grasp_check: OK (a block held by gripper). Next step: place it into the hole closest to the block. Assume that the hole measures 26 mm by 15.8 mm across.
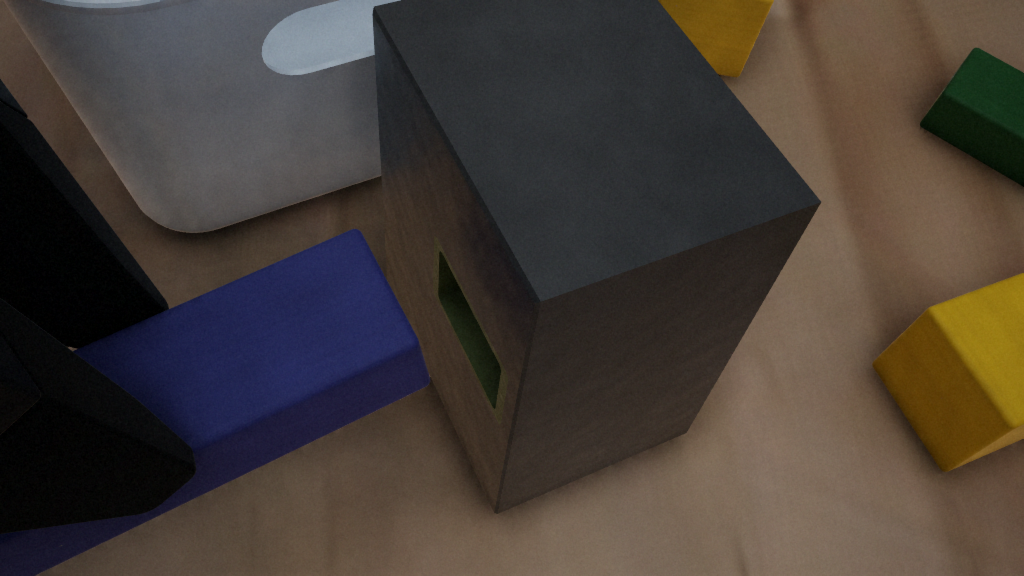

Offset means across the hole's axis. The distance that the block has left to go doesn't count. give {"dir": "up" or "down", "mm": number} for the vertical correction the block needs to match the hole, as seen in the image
{"dir": "down", "mm": 8.0}
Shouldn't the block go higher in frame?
No
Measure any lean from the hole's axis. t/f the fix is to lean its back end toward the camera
true
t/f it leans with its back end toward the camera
false
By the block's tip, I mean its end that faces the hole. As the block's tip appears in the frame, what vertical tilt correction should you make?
Tip tilted down
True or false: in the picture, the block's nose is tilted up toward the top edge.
True
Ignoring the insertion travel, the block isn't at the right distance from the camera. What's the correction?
Move it farther from the camera.
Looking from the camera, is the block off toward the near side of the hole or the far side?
Near side
